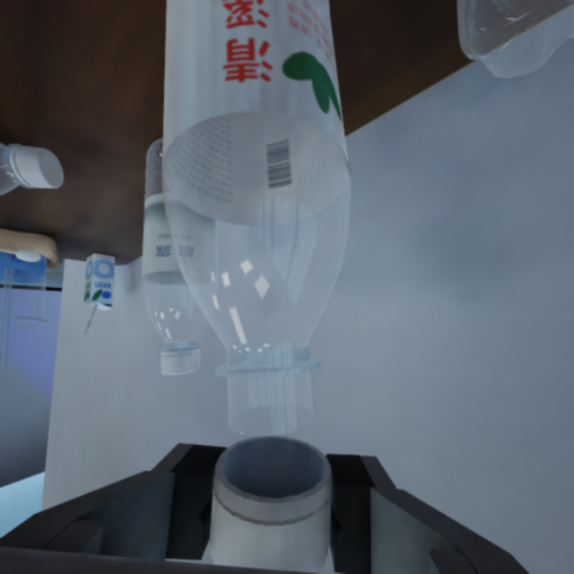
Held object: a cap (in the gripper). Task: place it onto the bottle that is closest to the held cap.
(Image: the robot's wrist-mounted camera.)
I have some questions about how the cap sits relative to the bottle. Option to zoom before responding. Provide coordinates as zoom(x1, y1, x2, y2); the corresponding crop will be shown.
zoom(130, 254, 450, 574)
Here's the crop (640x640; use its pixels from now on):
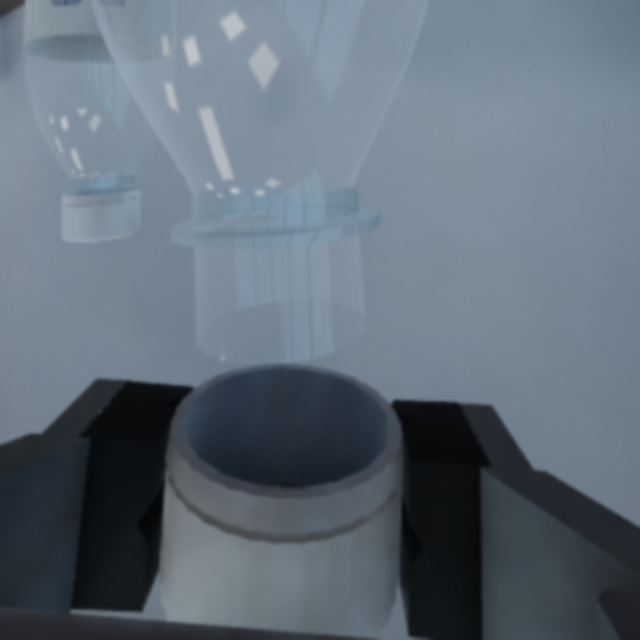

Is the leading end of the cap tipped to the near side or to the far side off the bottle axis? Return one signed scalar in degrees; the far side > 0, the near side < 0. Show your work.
Leading end at (287, 415)
10 mm back along its center line: (283, 498)
If it were straight, that would be at (292, 498)
The difference has a component of 1.1 px to the far side
At about 5.39 px/mm, that's 1.1 / 5.39 = 0.2 mm
Its back end leans asin(0.2 / 10) = 1° that way, so its leading end points to the near side
Answer: -1

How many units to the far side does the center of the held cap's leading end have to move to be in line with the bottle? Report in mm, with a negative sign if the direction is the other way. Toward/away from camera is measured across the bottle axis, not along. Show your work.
Leading end at (287, 415), bottle at (277, 230)
Gap along the axis ≈ 23.0 mm
Pushed straight on, it lands at (278, 239)
Its miss has a component of 8.9 px to the near side
Scale that way ≈ 1.13 px/mm
Offset = 8.9 / 1.13 = 7.9 mm
Answer: 7.9

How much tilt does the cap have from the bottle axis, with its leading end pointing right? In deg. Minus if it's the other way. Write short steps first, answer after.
Leading end at (287, 415)
10 mm back along its center line: (283, 498)
If it were straight, that would be at (292, 498)
The difference has a component of 8.7 px left
At about 7.58 px/mm, that's 8.7 / 7.58 = 1.1 mm
Its back end leans asin(1.1 / 10) = 6° that way, so its leading end points right
Answer: 6
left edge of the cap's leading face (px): (171, 414)
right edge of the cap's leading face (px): (399, 416)
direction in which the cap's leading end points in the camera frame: [0.05, -0.99, 0.16]
